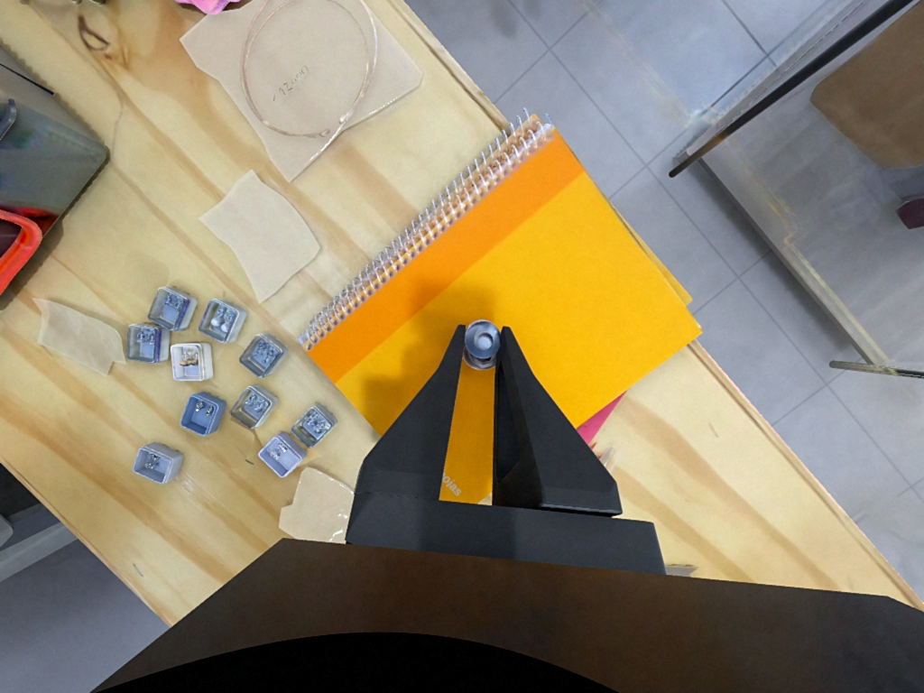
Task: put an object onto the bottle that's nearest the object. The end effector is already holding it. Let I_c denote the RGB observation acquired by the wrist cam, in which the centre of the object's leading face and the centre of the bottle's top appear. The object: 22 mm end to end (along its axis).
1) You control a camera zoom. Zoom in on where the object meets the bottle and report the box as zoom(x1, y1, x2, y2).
zoom(420, 270, 530, 380)
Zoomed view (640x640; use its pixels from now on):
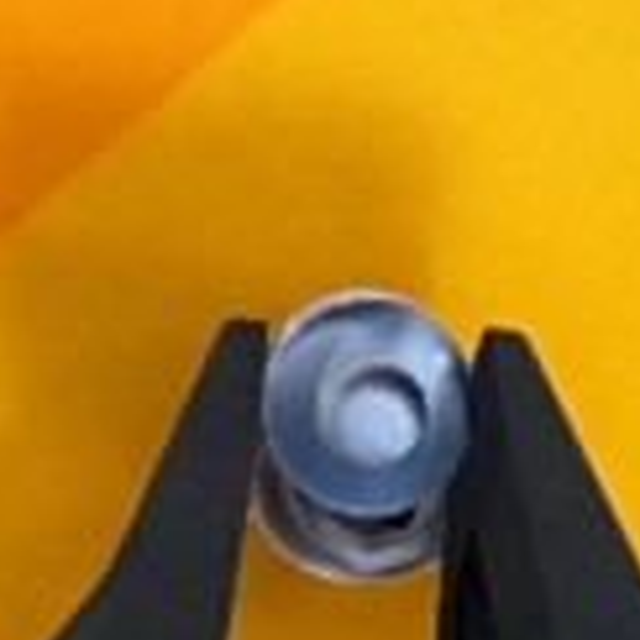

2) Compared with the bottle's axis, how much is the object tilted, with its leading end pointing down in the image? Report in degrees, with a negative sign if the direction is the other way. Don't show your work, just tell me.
1

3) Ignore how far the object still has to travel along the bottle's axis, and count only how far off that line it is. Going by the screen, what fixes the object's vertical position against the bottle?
Bring it lower

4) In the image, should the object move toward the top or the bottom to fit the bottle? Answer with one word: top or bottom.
bottom

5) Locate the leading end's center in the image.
(362, 399)

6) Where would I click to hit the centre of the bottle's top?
(374, 492)

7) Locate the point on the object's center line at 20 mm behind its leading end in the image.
(380, 414)

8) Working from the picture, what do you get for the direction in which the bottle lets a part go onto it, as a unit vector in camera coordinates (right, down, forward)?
[0.04, -0.10, 0.99]

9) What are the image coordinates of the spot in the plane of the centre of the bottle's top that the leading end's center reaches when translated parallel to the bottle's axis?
(361, 397)
